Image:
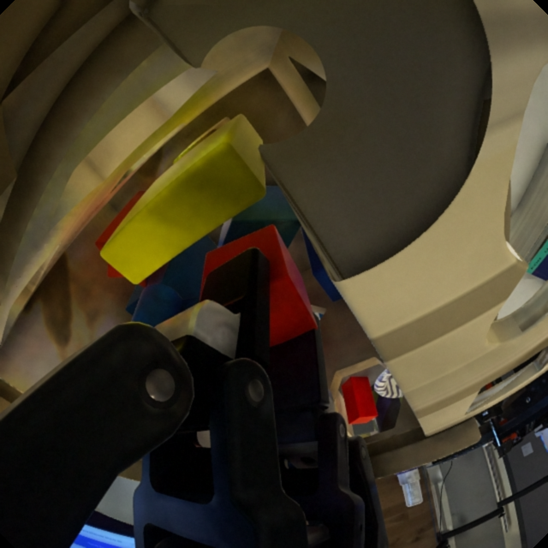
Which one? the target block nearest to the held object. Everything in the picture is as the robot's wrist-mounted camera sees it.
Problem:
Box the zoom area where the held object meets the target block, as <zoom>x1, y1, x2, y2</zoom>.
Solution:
<zoom>150, 170, 340, 360</zoom>
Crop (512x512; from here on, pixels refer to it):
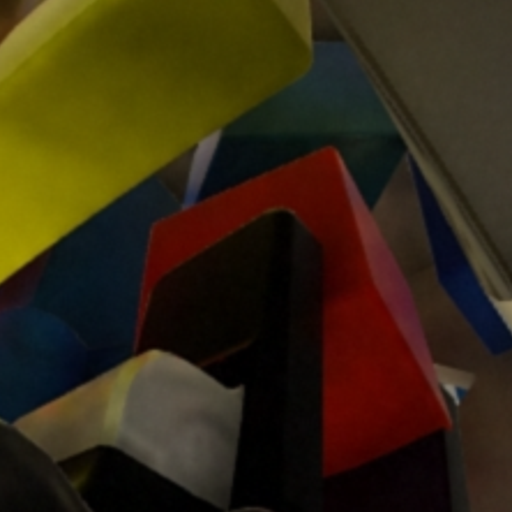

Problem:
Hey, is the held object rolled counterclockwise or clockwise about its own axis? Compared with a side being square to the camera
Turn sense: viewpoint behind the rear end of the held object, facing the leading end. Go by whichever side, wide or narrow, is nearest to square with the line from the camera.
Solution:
counterclockwise

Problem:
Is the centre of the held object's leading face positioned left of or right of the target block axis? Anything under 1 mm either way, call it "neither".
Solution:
neither

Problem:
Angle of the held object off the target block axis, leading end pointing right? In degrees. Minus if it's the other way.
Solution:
1

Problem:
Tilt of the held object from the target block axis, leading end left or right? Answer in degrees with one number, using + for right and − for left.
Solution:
1

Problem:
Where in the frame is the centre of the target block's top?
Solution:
(284, 208)

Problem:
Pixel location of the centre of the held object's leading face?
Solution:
(283, 255)

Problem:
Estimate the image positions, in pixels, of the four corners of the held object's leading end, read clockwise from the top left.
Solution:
(147, 223), (333, 141), (411, 286), (245, 346)

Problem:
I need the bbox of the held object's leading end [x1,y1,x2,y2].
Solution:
[147, 141, 411, 346]

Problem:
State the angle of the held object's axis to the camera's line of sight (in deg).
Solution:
39

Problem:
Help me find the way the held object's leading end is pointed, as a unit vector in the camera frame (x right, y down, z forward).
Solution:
[-0.04, -0.66, 0.75]

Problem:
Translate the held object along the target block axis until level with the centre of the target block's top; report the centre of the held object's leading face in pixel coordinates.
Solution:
(284, 206)
